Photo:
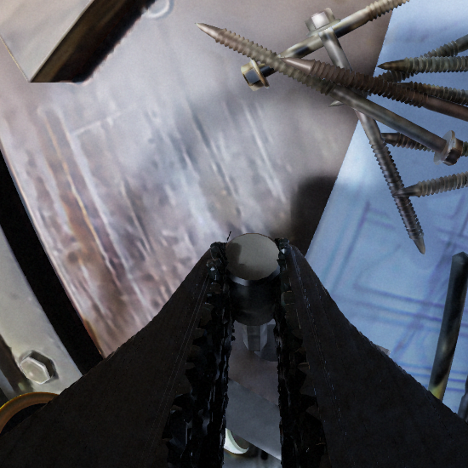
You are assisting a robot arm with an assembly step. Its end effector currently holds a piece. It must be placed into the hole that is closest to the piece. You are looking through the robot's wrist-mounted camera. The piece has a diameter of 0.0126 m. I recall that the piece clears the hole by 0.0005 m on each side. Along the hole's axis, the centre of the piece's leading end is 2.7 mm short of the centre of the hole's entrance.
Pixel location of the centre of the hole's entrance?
(274, 342)

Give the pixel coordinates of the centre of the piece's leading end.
(255, 342)

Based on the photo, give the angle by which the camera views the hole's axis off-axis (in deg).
34

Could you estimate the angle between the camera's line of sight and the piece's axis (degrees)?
21

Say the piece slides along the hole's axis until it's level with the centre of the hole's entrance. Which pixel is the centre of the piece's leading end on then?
(255, 347)

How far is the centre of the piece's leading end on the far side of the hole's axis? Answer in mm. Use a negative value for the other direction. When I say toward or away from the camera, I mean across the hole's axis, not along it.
-2.1

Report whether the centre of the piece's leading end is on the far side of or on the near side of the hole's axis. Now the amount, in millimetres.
2.1 mm to the near side

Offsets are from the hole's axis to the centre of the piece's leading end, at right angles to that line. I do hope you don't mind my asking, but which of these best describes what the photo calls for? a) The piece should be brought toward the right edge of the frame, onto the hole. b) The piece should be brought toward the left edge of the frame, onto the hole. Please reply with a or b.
a

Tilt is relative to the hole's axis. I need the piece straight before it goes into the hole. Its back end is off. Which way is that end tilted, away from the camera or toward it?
Toward the camera.

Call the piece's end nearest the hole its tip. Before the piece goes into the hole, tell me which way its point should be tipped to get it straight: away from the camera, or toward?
Toward
